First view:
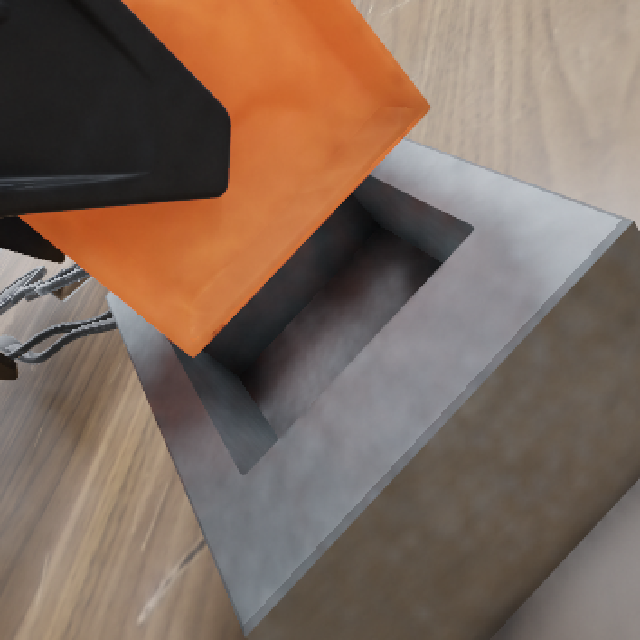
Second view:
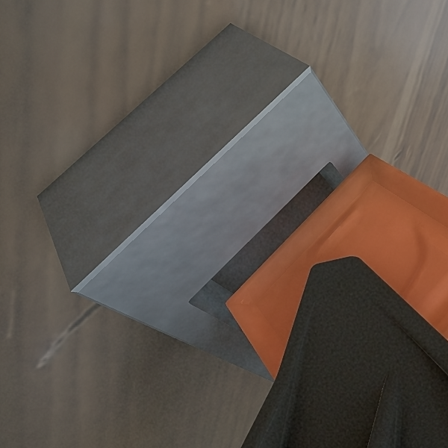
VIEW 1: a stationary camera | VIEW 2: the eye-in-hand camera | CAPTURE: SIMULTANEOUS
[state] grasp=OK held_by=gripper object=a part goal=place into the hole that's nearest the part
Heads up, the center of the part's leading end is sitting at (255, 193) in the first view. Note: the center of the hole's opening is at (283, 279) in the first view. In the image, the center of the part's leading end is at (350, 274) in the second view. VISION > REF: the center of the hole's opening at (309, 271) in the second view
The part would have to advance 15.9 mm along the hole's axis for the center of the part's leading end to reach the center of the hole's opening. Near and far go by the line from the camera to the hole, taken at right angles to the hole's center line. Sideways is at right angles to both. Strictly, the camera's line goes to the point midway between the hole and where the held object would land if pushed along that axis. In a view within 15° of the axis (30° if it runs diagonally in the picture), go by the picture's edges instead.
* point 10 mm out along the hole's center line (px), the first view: (253, 250)
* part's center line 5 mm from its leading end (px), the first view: (238, 176)
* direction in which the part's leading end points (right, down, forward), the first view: [0.67, 0.65, 0.37]
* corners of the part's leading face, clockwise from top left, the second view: (369, 151), (443, 253), (335, 373), (223, 302)
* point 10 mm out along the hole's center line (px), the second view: (326, 289)
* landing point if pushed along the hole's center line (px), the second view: (321, 246)
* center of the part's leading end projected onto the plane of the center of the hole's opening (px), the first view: (302, 240)
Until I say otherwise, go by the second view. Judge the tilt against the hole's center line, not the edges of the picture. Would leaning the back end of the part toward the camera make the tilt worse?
Yes
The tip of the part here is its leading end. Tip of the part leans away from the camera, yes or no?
Yes
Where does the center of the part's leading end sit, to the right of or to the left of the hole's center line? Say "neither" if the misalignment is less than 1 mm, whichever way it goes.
right
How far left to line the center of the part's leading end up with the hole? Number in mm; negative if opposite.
8.3
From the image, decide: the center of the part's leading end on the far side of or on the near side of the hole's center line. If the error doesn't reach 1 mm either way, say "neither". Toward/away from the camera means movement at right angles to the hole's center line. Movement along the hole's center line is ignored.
near side
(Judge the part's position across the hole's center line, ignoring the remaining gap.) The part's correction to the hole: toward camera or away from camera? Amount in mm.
Away from camera, 4.6 mm.
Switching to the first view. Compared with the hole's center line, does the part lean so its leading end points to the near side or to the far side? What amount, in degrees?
near side, 6 deg
